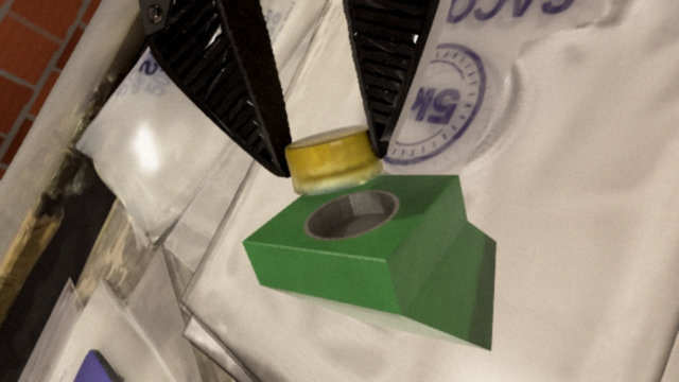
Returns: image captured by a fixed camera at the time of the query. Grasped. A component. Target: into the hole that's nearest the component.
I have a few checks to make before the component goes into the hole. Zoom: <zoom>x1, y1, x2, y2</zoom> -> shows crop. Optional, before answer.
<zoom>240, 80, 420, 260</zoom>
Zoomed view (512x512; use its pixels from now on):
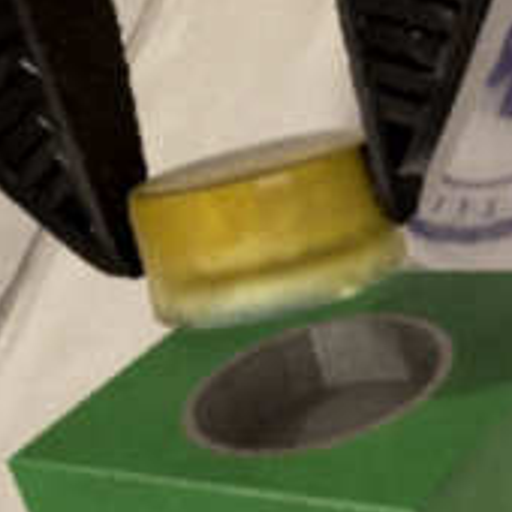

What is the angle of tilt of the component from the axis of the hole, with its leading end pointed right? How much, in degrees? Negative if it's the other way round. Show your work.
Leading end at (282, 284)
10 mm back along its center line: (259, 194)
If it were straight, that would be at (256, 198)
The difference has a component of 4.5 px right
At about 9.54 px/mm, that's 4.5 / 9.54 = 0.5 mm
Its tail end leans asin(0.5 / 10) = 3° that way, so its leading end points left
So: -3

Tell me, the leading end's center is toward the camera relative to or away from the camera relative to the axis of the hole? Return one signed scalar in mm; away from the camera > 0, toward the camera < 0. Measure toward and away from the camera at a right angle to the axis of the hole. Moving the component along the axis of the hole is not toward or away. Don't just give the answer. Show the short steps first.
Leading end at (282, 284), hole at (315, 379)
Gap along the axis ≈ 12.8 mm
Pushed straight in, it lands at (314, 387)
Its miss has a component of 6.6 px toward the camera
Scale that way ≈ 3.89 px/mm
Offset = 6.6 / 3.89 = 1.7 mm
So: -1.7

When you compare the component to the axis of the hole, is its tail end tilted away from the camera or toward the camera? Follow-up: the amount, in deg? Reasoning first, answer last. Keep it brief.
If it were straight, the component would be seen about 69° from end-on
It's seen about 77° from end-on
Its tail end leans 77 - 69 = 8° away from the camera, so its leading end points toward the camera
So: away, 8°
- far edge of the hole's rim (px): (300, 331)
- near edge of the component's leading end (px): (292, 314)
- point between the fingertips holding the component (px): (268, 249)
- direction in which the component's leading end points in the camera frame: [0.24, 0.94, 0.24]
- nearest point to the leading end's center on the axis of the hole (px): (284, 277)
